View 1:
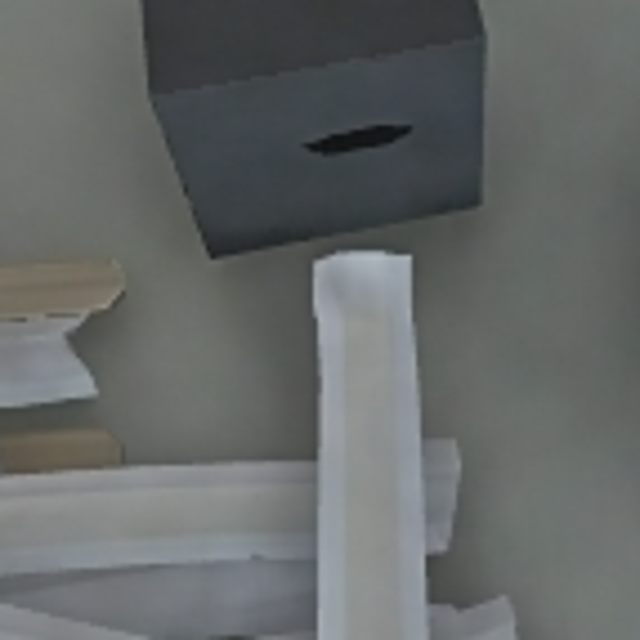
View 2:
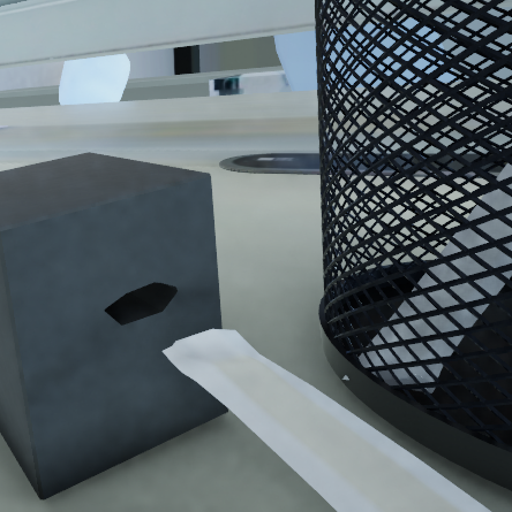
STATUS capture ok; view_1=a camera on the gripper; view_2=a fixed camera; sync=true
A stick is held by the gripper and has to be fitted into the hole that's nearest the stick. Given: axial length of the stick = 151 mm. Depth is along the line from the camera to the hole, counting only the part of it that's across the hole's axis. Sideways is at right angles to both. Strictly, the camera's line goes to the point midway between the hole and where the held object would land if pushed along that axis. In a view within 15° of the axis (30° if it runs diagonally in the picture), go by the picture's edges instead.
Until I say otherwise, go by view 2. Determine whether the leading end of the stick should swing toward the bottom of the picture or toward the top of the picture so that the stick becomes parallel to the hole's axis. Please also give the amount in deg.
down, 6°
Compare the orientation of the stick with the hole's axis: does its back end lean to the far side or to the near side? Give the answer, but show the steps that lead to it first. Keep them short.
If it were straight, the stick would be seen about 47° from end-on
It's seen about 41° from end-on
Its back end leans 47 - 41 = 6° to the near side, so its leading end points to the far side
Answer: near side
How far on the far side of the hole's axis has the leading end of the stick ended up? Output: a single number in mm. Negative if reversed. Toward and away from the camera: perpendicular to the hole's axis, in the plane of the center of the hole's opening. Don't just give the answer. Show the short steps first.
View 2: leading end at (196, 340), hole at (142, 302)
View 1: leading end at (363, 254), hole at (357, 139)
Let g be the gap along the axis, d the offset away from view 2's camera, and s the offset downward in view 2
s ≈ 0.7 mm
In view 2 it looks 8.0 mm out along the axis: 0.65 g + 0.76 d = 8.0
In view 1 it looks -1.6 mm across the axis (right is positive): 0.72 d - 0.7 s = -1.6
Solving: g = 14.1 mm, d = -1.5 mm
Answer: -1.5
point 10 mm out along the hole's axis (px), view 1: (371, 218)
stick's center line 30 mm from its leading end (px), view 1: (368, 547)
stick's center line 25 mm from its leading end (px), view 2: (367, 480)
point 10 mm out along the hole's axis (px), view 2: (185, 328)
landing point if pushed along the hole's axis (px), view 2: (133, 301)
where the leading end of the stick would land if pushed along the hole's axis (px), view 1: (343, 139)
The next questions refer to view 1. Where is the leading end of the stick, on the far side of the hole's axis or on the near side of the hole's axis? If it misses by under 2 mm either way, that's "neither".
neither
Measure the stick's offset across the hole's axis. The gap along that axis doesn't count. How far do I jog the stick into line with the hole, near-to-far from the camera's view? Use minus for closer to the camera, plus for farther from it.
+0.6 mm
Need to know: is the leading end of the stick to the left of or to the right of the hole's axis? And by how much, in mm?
left, 1.6 mm
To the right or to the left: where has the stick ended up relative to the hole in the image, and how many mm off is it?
To the left, 1.6 mm
